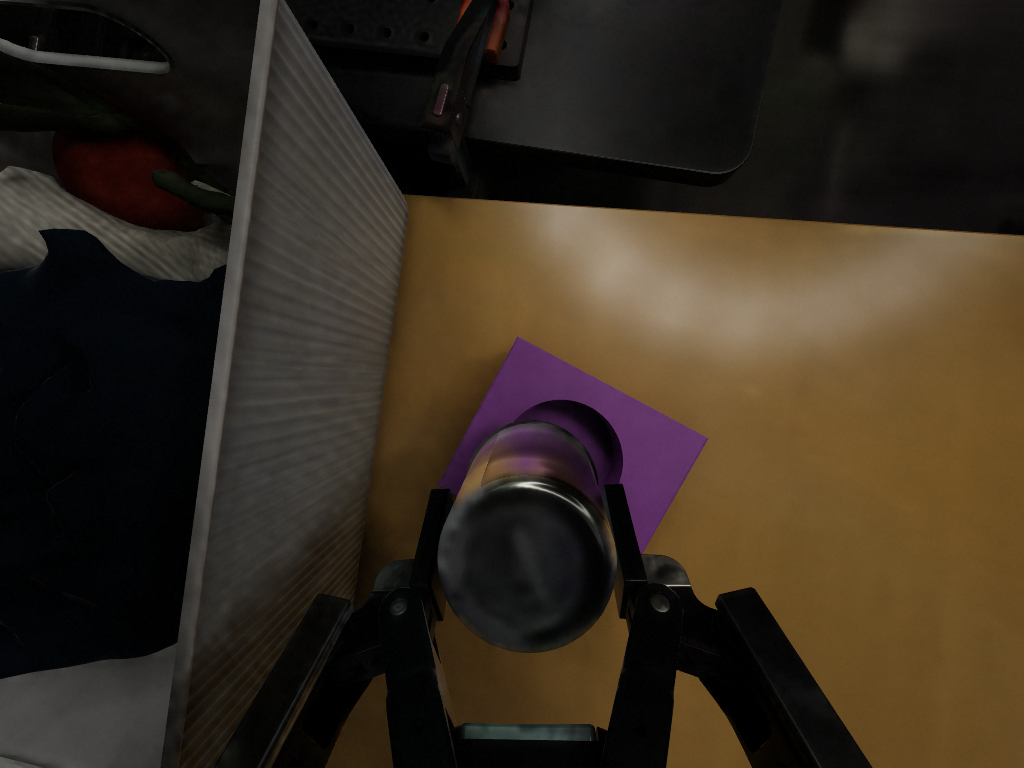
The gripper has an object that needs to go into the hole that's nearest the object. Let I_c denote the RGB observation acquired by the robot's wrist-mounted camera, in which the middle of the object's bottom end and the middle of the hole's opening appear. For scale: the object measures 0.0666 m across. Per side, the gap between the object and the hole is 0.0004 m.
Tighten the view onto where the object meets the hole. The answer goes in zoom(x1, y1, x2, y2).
zoom(370, 330, 670, 630)
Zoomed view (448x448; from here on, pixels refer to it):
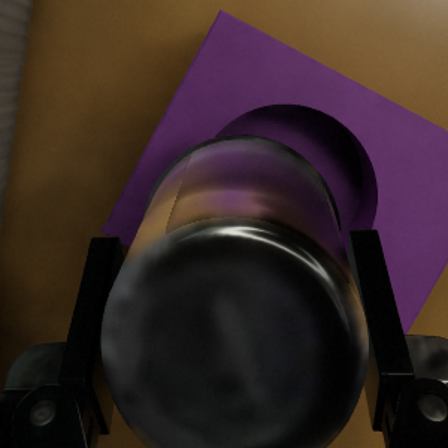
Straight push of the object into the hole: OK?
No. Shift the object 16 mm to the right and 9 mm toward the top of the picture. Then slide it straight in.
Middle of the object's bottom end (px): (240, 232)
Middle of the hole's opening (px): (285, 194)
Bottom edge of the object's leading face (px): (240, 331)
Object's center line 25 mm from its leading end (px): (239, 253)
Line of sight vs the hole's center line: 11 deg
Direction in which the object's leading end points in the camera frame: [0.06, 0.00, 1.00]
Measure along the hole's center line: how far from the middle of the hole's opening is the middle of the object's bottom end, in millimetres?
Can't tell exactly from nearly end-on: about 15 to 39 mm. A side view would help.
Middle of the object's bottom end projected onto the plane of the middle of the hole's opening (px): (243, 217)
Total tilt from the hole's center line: 1 deg
